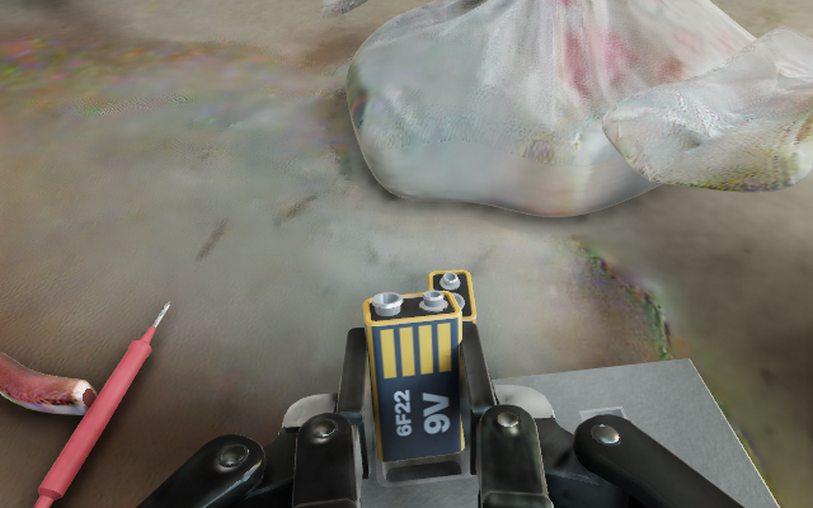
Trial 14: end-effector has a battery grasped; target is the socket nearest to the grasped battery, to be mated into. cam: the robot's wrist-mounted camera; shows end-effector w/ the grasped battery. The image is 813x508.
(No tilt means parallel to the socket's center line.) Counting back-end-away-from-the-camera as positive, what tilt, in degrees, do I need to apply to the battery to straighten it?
-22.9 degrees

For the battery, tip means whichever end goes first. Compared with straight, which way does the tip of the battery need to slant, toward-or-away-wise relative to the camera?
Away from the camera

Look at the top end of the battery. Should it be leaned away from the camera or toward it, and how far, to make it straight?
Toward the camera, 22.9 degrees

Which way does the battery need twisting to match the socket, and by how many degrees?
Clockwise, 2.3°

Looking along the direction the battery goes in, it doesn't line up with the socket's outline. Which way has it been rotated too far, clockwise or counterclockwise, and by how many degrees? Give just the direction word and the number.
counterclockwise 2.3

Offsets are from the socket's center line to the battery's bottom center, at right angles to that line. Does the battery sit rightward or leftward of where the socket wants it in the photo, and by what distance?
Leftward, 1.8 mm

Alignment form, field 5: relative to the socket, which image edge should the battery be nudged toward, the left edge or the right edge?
Right edge

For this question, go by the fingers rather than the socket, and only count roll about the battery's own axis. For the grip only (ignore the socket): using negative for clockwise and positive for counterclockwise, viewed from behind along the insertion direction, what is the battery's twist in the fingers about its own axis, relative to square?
6.7°

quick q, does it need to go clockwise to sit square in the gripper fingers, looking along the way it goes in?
yes
